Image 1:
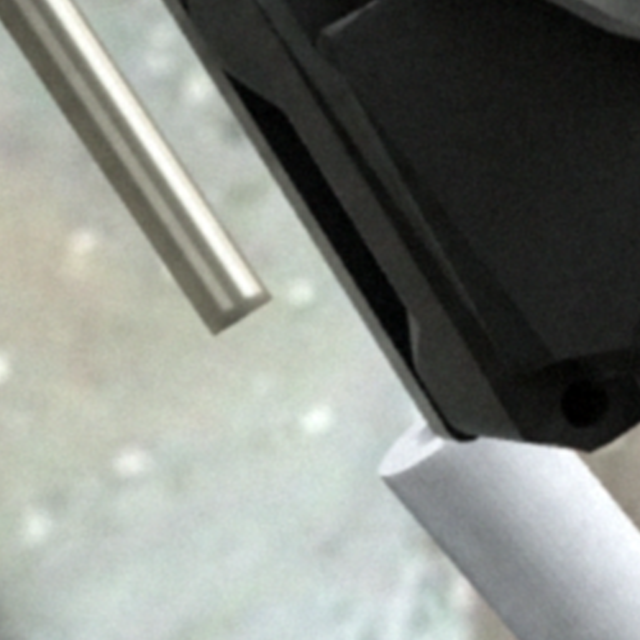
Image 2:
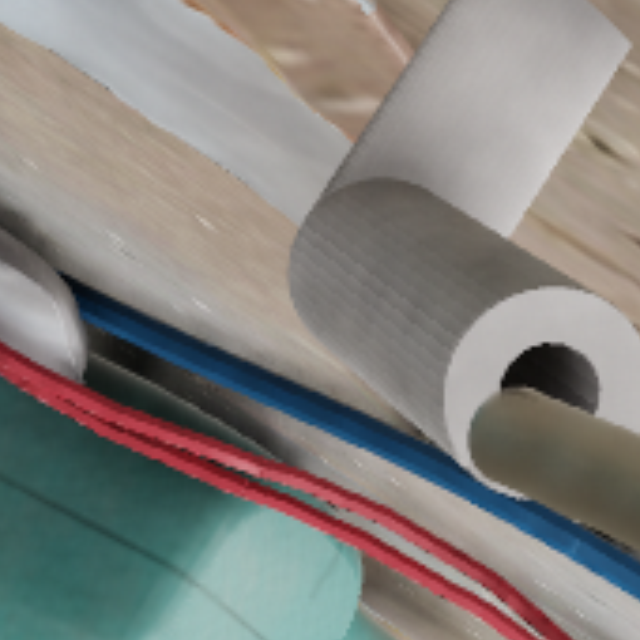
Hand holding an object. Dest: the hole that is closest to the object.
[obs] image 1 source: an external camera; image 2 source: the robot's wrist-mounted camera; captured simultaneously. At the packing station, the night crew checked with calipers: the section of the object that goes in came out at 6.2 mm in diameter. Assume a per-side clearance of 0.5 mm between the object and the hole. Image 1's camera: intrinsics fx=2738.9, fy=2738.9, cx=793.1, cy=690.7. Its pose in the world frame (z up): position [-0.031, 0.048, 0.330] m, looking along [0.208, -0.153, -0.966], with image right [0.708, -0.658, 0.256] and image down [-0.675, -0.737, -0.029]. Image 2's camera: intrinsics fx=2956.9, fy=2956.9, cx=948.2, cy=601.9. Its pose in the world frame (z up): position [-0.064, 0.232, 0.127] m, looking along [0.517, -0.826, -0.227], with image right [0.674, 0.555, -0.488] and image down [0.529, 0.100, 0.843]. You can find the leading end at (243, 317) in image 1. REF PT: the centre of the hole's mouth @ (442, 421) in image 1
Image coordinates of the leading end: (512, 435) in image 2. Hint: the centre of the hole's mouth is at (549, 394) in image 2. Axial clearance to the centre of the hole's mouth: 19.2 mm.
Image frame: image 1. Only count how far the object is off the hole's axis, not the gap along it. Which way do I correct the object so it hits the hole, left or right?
right

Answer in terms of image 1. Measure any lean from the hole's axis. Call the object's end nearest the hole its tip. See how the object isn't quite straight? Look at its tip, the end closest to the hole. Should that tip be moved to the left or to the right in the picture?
Right

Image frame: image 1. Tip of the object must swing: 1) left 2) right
2

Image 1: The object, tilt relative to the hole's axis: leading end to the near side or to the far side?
Near side

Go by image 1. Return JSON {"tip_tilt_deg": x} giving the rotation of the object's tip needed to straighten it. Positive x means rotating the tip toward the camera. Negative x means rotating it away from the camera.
{"tip_tilt_deg": -9}

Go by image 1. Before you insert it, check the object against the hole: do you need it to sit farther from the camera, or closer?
Farther

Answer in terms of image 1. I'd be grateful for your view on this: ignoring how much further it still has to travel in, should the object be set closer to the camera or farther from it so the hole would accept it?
farther
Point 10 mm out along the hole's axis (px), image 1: (372, 336)
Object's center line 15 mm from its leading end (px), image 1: (143, 168)
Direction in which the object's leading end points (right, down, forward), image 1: [0.53, 0.82, 0.22]
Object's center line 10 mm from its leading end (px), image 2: (593, 471)
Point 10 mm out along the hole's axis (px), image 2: (597, 429)
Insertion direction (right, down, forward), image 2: [-0.43, -0.29, 0.86]
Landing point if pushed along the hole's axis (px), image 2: (425, 366)
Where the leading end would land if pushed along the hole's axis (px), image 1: (385, 485)

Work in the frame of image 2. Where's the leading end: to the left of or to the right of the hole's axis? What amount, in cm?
0.85 cm left

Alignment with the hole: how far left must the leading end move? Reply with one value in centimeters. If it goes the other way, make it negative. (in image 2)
-0.85
